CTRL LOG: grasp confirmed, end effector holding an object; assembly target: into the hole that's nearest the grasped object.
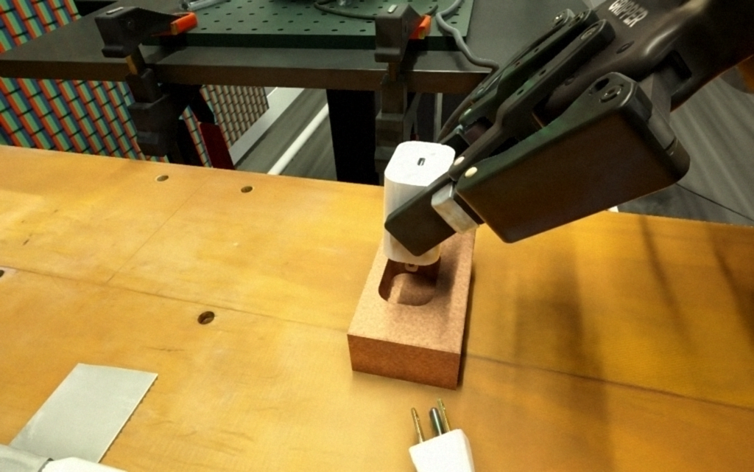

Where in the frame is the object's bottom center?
[413, 262]

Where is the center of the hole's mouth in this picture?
[410, 273]

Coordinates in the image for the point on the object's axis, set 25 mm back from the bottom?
[416, 222]

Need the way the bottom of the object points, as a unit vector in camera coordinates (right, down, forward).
[-0.01, 0.81, 0.58]

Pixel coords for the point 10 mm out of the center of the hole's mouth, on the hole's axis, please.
[410, 259]

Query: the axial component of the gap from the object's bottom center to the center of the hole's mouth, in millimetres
7.9

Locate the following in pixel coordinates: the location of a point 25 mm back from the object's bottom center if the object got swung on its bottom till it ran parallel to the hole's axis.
[413, 225]

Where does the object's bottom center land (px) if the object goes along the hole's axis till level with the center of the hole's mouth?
[413, 273]

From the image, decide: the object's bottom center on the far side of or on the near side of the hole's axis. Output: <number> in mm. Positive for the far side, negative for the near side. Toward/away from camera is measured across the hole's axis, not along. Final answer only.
-0.1

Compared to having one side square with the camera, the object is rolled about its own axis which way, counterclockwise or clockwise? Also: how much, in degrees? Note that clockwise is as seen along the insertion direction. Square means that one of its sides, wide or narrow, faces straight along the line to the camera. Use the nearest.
7.6 degrees clockwise

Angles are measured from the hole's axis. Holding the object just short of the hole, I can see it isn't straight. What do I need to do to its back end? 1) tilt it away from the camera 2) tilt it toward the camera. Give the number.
2

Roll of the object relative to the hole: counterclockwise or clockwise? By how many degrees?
0.0 degrees

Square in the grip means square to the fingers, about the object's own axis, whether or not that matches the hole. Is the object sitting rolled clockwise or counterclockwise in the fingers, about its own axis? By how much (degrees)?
1.6 degrees clockwise
